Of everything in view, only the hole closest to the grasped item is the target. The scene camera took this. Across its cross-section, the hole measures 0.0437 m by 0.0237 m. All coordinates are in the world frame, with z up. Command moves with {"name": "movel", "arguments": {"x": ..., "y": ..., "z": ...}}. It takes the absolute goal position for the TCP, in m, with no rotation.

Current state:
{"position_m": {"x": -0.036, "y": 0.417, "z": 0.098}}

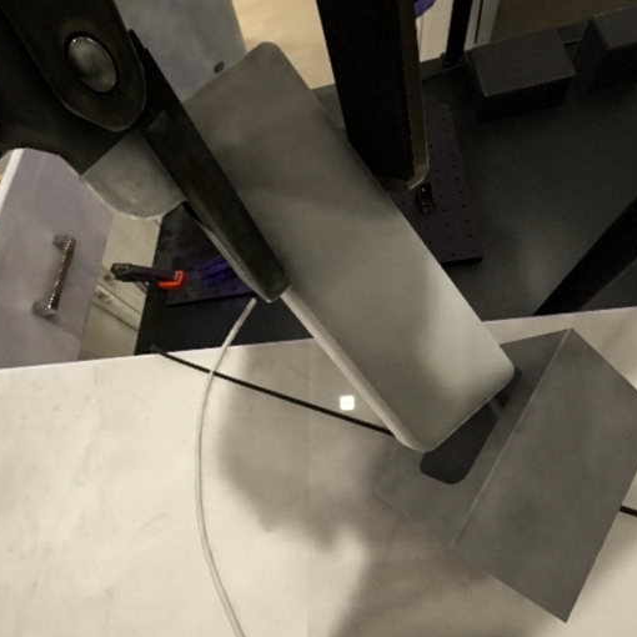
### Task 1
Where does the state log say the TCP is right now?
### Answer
{"x": -0.036, "y": 0.417, "z": 0.098}
